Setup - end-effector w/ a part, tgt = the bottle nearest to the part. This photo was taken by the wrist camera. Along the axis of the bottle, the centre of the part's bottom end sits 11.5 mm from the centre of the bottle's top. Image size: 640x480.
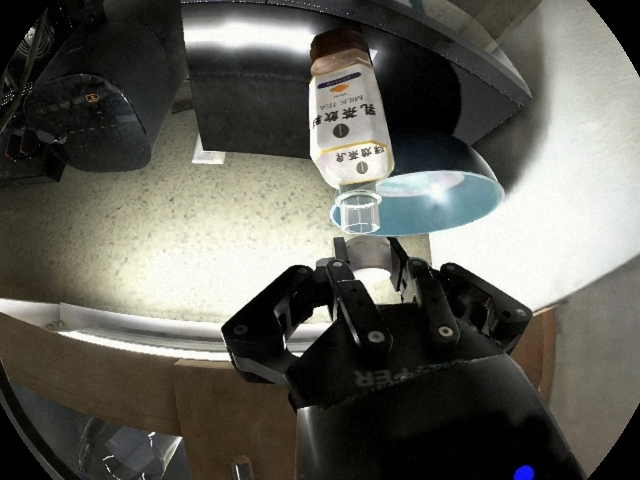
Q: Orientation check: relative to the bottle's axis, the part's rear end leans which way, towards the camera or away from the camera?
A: Towards
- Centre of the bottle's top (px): (360, 229)
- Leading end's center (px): (366, 245)
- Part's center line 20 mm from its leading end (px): (368, 273)
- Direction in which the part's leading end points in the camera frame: [0.01, -0.90, 0.43]
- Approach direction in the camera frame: [-0.02, -0.97, 0.25]
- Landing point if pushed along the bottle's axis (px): (365, 228)
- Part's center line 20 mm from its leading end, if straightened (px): (368, 274)
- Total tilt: 12°
